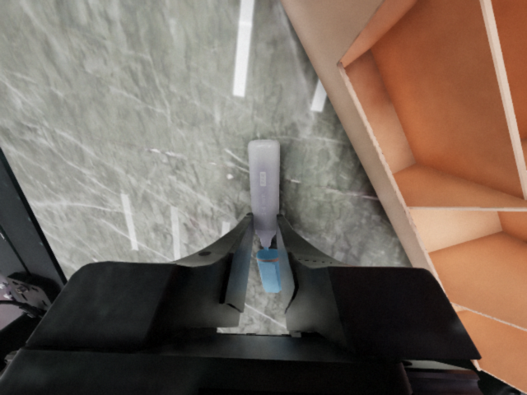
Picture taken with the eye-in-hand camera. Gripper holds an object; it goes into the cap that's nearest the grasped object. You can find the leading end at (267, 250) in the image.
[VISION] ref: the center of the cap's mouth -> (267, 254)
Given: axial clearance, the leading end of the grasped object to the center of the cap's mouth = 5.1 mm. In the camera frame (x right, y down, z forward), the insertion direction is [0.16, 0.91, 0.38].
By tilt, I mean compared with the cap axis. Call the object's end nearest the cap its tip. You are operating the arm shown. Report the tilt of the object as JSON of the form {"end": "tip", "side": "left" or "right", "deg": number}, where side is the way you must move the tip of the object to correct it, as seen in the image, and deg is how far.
{"end": "tip", "side": "right", "deg": 7.7}
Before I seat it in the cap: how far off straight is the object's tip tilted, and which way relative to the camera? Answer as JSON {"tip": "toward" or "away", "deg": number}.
{"tip": "away", "deg": 3.0}
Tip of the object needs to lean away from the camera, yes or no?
No
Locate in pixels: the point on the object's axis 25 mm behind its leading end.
(266, 228)
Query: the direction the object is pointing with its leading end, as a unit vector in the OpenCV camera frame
[0.02, 0.91, 0.41]
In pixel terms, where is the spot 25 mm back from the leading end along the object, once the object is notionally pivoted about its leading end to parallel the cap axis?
(262, 228)
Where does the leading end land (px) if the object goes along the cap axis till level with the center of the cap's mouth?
(267, 254)
